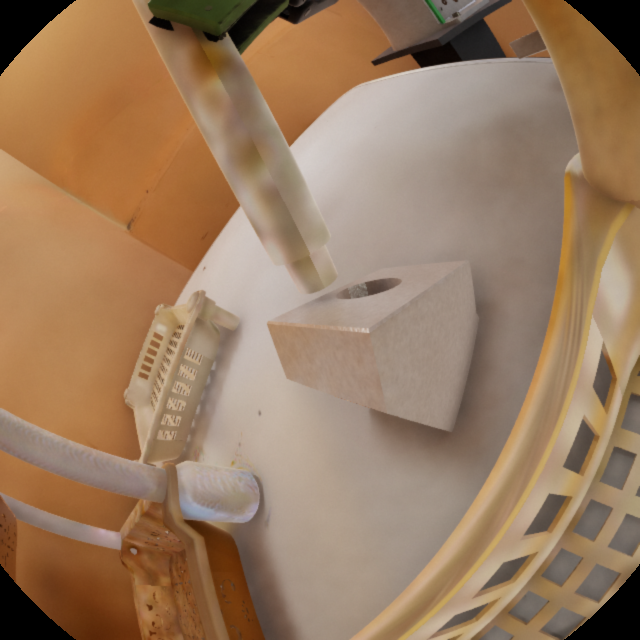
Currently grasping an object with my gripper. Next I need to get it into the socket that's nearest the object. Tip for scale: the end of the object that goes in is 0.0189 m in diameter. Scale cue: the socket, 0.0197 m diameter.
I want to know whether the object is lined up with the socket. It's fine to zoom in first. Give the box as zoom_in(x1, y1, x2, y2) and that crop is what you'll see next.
zoom_in(100, 60, 440, 400)
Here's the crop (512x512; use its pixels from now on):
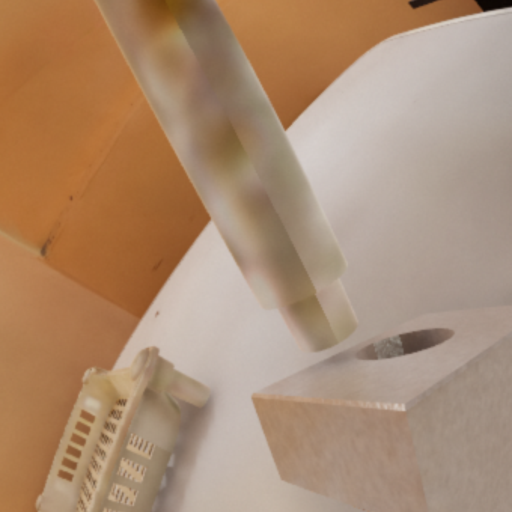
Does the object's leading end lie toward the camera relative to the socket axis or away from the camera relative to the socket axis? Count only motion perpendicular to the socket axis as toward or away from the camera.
away
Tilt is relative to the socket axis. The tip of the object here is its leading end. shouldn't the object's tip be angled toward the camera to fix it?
yes
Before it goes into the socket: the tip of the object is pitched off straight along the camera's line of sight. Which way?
Away from the lens
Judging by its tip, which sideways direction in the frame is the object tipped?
Right
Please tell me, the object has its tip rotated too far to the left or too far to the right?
Too far to the right.
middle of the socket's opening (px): (404, 343)
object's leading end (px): (328, 334)
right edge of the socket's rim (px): (453, 330)
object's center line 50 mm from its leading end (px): (214, 111)
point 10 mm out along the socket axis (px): (391, 292)
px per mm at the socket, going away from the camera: 1.2
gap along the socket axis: 5 mm
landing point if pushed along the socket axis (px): (334, 354)
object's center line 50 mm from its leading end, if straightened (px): (261, 112)
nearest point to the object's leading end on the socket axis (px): (398, 320)
